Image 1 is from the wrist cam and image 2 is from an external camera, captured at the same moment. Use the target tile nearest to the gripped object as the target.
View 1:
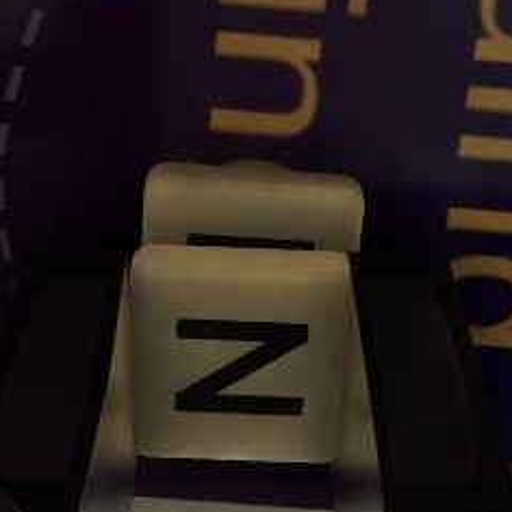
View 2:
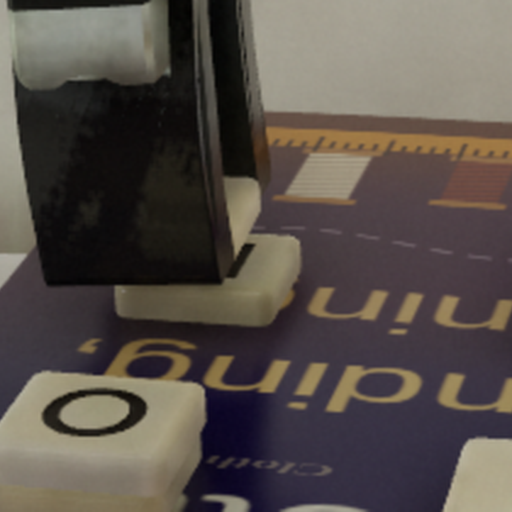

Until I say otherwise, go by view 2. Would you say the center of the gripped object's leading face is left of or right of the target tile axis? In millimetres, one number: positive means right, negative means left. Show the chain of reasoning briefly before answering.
Leading end at [170, 234], target tile at [208, 258]
Gap along the axis ≈ 2.7 mm
Pushed straight on, it lands at [171, 255]
Its miss has a component of 37.5 px left
Scale that way ≈ 8.27 px/mm
Offset = 37.5 / 8.27 = 4.5 mm
Answer: -4.5
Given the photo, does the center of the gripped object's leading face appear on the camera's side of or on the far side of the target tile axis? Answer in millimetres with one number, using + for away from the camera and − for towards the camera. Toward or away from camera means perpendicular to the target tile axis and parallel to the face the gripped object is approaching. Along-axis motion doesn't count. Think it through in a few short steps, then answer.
View 2: leading end at [170, 234], target tile at [208, 258]
View 1: leading end at [240, 347], target tile at [247, 286]
Let g be the gap along the axis, d the offset away from view 2's camera, and s the offset to the right in view 2
s ≈ -4.5 mm
In view 2 it looks 3.1 mm out along the axis: 0.93 g + 0.38 d = 3.1
In view 1 it looks -0.7 mm across the axis (right is positive): -0.98 d - 0.17 s = -0.7
Solving: g = 2.7 mm, d = 1.5 mm
Answer: +1.5
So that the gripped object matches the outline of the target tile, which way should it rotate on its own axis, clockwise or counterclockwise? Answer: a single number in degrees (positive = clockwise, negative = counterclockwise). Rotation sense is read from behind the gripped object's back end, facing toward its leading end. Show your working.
Across its leading end, its midline runs from [93, 231] to [248, 237]
Matched to the target tile, that would run from [93, 230] to [247, 238]
So it's rolled about 2° counterclockwise
Answer: +2
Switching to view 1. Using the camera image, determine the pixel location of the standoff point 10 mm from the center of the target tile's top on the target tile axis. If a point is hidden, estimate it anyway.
[248, 333]
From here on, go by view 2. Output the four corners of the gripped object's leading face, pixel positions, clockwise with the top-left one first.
[111, 203], [263, 208], [232, 267], [73, 261]
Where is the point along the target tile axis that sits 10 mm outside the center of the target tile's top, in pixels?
[205, 181]
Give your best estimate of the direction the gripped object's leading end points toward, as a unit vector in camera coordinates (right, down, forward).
[0.05, 0.94, 0.34]
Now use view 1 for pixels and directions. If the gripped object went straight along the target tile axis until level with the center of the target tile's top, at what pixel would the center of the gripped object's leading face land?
[240, 334]
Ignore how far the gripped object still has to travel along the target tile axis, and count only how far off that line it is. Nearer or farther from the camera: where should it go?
nearer
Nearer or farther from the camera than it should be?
farther
